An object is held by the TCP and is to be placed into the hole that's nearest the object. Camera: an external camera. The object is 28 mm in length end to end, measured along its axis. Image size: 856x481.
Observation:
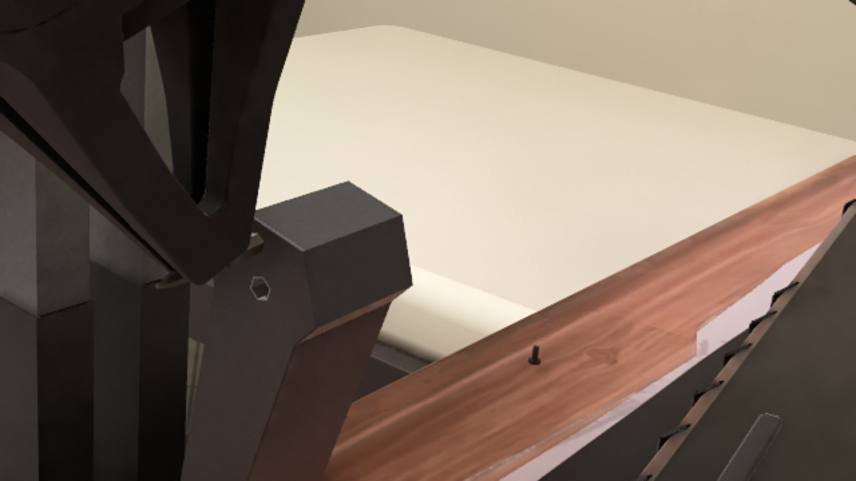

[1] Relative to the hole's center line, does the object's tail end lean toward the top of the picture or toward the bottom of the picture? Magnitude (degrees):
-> down, 4°
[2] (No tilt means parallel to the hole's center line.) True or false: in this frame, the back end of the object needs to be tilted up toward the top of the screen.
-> True
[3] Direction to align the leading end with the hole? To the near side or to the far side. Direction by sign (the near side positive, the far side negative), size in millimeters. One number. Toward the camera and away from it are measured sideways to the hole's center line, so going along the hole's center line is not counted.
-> -7.0
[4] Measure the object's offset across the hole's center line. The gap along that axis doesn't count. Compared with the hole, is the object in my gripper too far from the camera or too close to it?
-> It's too close to the camera.
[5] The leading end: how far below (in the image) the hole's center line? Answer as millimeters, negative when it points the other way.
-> -9.3
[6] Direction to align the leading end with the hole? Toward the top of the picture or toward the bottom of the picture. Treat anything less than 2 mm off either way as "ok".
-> down
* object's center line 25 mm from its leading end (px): (168, 281)
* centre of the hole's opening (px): (260, 288)
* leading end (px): (256, 242)
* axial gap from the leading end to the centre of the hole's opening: 3.0 mm
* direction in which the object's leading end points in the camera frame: [0.56, -0.30, 0.77]
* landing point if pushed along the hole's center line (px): (266, 238)
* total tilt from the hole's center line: 4°
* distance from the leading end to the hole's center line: 11.6 mm
